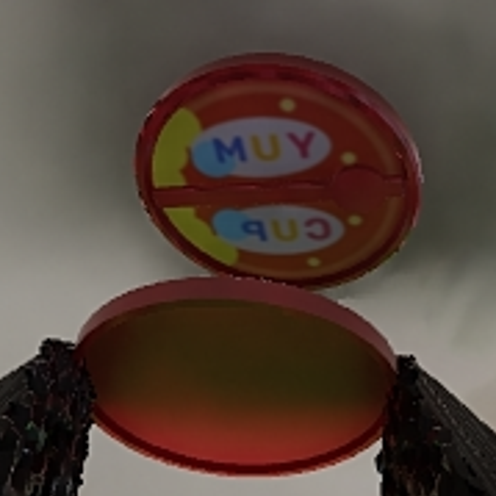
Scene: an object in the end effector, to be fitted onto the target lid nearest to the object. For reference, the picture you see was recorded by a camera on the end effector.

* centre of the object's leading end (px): [235, 382]
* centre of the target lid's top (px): [273, 195]
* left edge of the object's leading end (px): [75, 355]
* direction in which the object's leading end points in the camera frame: [0.04, -0.56, 0.83]
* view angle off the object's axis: 56.4°
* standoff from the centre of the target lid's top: 29.0 mm
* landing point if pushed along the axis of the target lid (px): [265, 252]
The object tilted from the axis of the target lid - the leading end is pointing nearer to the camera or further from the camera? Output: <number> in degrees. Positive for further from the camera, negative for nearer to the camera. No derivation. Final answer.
1.5
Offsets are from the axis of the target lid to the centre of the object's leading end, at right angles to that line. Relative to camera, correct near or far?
Near
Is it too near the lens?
No
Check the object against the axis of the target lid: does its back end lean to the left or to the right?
right
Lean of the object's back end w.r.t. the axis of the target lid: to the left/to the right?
right
